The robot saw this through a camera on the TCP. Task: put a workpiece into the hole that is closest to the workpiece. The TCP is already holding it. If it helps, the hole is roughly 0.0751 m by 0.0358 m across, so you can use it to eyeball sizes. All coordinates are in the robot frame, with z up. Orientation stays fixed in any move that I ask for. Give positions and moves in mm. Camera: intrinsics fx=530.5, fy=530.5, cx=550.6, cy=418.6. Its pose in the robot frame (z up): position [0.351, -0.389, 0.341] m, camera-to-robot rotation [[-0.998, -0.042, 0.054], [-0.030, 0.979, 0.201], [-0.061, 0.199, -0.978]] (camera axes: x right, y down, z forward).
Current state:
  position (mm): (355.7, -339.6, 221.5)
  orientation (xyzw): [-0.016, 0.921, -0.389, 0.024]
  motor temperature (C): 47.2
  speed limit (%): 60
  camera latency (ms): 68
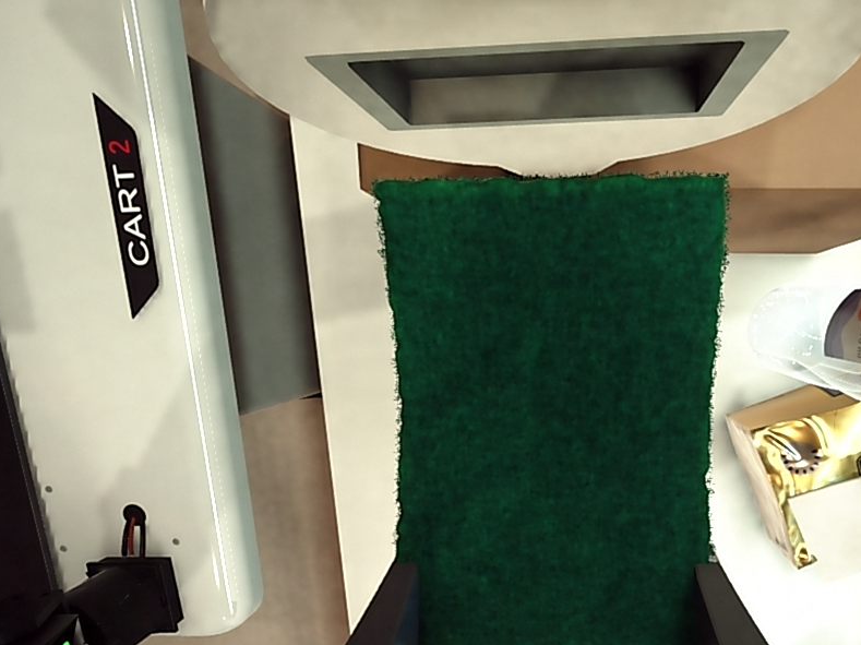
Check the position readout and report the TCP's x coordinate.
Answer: 355.7
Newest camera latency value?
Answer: 68 ms
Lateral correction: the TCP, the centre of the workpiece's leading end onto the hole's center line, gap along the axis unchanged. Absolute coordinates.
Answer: (356.2, -339.6, 216.2)
